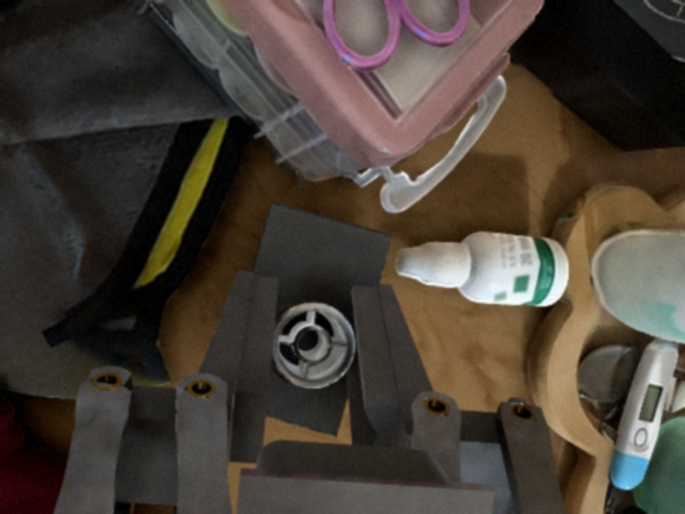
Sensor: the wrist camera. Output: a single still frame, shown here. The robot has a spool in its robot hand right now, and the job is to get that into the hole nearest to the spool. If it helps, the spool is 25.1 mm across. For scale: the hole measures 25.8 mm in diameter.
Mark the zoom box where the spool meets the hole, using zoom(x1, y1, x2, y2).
zoom(210, 190, 410, 390)
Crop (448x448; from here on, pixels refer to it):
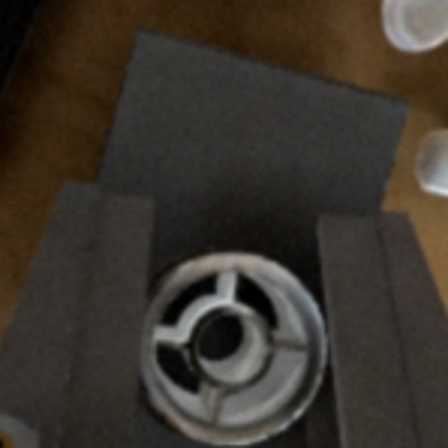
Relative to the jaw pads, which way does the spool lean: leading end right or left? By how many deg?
left, 1 degree
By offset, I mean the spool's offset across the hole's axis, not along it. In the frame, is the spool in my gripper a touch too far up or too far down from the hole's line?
up
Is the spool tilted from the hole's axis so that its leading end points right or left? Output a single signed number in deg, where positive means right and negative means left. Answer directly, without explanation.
-10
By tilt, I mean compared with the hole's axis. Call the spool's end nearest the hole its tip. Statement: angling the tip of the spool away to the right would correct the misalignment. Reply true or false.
true
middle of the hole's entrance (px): [208, 355]
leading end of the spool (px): [214, 332]
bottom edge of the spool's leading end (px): [214, 417]
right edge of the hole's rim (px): [292, 355]
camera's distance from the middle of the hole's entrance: 22.8 cm
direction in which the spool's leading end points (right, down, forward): [-0.12, 0.06, 0.99]
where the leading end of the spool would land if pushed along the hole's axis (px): [218, 328]
